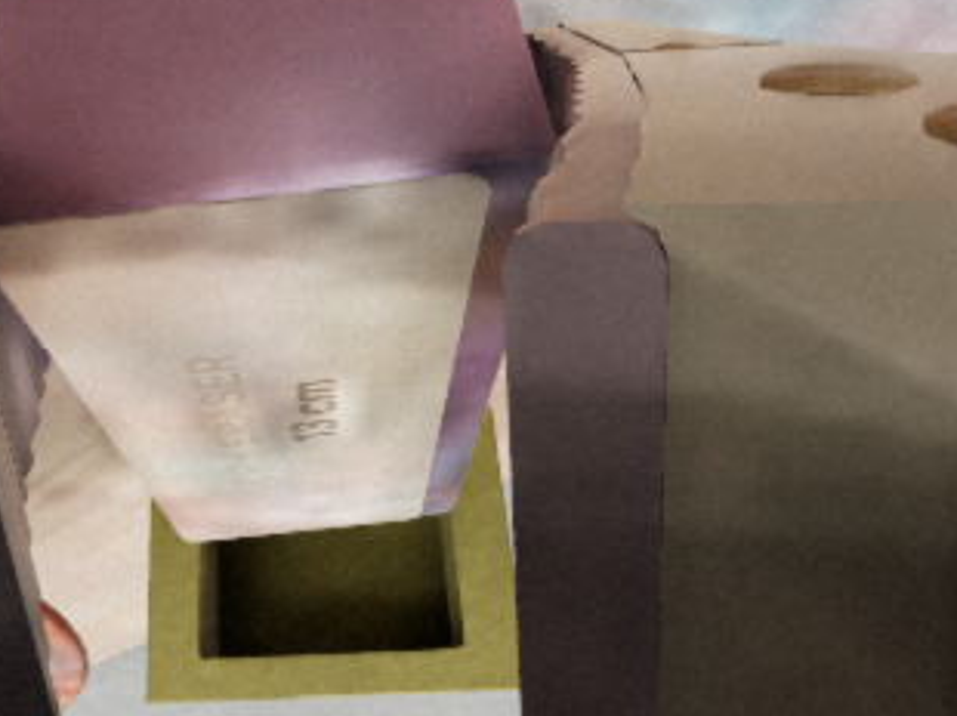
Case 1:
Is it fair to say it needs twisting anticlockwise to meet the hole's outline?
No
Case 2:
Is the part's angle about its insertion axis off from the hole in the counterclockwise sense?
Yes.
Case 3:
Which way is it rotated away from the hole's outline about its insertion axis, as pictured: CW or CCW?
CCW
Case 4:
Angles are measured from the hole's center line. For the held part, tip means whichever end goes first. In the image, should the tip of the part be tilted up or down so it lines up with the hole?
up
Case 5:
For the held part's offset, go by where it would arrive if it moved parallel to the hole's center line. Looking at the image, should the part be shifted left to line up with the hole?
No
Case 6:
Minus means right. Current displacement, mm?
2 mm
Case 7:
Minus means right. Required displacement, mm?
-2 mm
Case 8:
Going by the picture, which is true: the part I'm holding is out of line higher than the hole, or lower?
higher
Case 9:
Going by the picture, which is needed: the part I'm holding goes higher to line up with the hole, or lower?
lower
